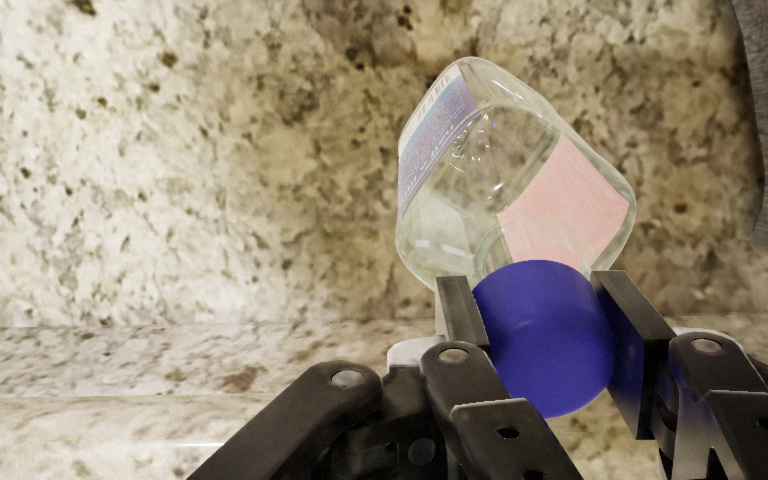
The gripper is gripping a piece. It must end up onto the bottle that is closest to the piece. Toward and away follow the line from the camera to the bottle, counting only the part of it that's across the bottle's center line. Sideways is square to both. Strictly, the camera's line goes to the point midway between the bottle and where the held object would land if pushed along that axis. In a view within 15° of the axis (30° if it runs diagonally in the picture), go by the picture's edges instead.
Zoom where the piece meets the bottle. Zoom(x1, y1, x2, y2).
zoom(420, 170, 650, 400)
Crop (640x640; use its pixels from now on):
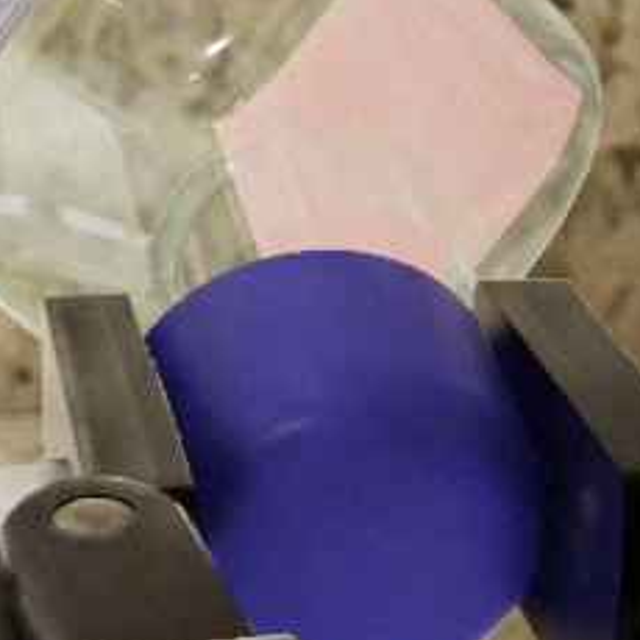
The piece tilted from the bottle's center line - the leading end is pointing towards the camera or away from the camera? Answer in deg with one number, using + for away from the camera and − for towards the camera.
-10.4
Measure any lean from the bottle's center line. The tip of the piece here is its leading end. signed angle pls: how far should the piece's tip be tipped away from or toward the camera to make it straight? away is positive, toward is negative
+10.4°
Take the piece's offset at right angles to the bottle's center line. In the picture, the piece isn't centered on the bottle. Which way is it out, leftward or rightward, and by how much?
Leftward, 4.6 mm
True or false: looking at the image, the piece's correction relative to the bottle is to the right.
True
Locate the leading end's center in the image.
[304, 405]
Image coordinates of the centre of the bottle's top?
[341, 345]
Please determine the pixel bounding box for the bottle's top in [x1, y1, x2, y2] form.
[192, 208, 491, 476]
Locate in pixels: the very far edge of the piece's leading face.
[357, 538]
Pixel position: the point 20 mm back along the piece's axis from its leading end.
[355, 570]
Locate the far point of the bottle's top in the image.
[387, 468]
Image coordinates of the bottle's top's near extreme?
[292, 217]
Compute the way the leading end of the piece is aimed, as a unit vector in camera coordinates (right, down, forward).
[-0.02, -0.52, 0.85]
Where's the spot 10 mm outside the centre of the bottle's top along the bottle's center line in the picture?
[362, 398]
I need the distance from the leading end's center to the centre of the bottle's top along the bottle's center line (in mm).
8.7 mm
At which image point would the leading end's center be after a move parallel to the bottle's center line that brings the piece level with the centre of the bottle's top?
[288, 360]
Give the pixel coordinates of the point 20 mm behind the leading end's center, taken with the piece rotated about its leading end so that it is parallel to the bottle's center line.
[348, 530]
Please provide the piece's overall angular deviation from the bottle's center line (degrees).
10.5 degrees
